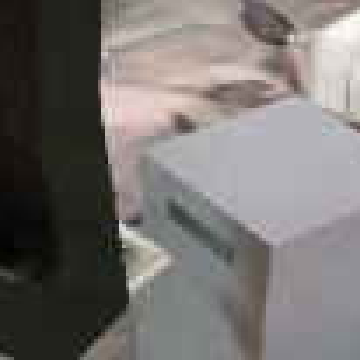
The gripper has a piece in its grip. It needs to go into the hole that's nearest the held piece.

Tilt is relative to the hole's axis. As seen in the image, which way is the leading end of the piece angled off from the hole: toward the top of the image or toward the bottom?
top
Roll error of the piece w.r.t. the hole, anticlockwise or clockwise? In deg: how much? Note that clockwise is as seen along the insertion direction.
7° anticlockwise
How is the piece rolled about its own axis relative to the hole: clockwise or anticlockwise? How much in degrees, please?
7° anticlockwise
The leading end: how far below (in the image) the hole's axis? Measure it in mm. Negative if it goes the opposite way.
-2.0
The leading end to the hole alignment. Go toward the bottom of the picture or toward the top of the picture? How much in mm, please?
2.0 mm down
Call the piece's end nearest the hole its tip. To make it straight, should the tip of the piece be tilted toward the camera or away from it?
The tip should be tilted 11° away from the camera.
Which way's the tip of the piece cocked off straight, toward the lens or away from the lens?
Toward
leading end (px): (143, 239)
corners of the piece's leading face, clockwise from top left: (115, 219), (168, 252), (172, 261), (119, 227)
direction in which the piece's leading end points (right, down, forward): [0.76, -0.59, 0.26]
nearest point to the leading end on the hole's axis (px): (146, 253)
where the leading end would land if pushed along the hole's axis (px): (196, 218)
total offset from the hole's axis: 2.1 mm
